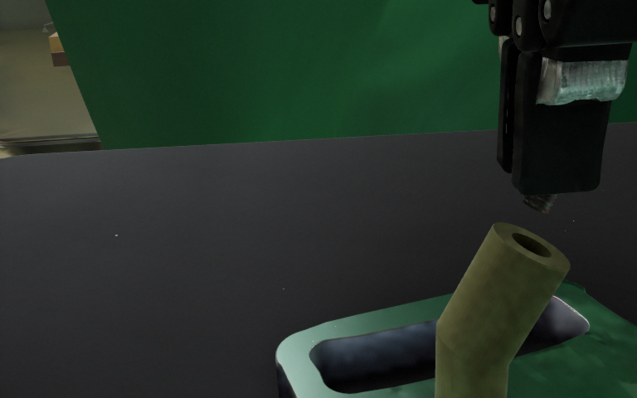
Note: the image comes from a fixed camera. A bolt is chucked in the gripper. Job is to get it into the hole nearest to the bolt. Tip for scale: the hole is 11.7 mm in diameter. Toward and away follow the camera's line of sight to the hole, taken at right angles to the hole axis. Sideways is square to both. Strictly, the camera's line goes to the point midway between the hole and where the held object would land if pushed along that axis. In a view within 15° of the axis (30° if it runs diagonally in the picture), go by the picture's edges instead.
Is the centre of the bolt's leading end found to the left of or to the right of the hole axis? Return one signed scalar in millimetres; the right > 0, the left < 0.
-4.3

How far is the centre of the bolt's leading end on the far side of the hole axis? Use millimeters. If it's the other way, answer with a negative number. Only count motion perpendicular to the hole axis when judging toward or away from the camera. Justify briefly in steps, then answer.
Leading end at (535, 206), hole at (531, 245)
Gap along the axis ≈ 8.0 mm
Pushed straight in, it lands at (521, 230)
Its miss has a component of 8.2 px further from the camera
Scale that way ≈ 0.99 px/mm
Offset = 8.2 / 0.99 = 8.3 mm
Answer: 8.3

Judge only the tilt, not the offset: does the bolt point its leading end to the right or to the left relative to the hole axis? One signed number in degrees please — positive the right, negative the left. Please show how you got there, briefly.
Leading end at (535, 206)
10 mm back along its center line: (552, 174)
If it were straight, that would be at (553, 175)
The difference has a component of 1.4 px to the left
At about 3.77 px/mm, that's 1.4 / 3.77 = 0.4 mm
Its rear end leans asin(0.4 / 10) = 2° that way, so its leading end points to the right
Answer: 2
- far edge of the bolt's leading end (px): (537, 203)
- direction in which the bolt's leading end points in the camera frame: [-0.35, 0.86, 0.36]
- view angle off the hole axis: 74 deg
